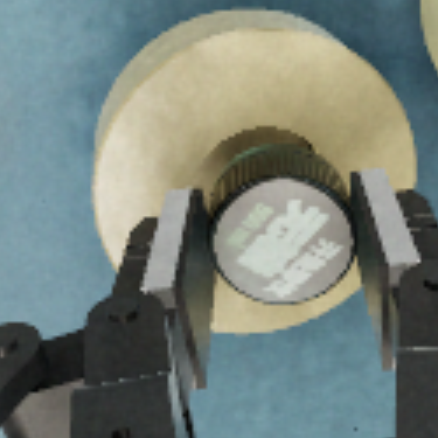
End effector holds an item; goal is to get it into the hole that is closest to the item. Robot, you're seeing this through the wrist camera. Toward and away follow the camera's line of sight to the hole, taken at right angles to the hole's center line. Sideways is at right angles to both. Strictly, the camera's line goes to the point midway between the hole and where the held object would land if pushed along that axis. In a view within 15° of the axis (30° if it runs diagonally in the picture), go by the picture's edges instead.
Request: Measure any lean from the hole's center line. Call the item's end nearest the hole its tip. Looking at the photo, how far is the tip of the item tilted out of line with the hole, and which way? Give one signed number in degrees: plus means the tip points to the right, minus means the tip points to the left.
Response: 12°
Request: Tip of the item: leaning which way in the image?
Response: Right
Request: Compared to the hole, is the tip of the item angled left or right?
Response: Right.
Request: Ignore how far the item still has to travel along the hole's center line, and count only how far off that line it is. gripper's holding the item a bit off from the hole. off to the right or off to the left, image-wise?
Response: to the right
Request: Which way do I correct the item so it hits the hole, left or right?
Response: left
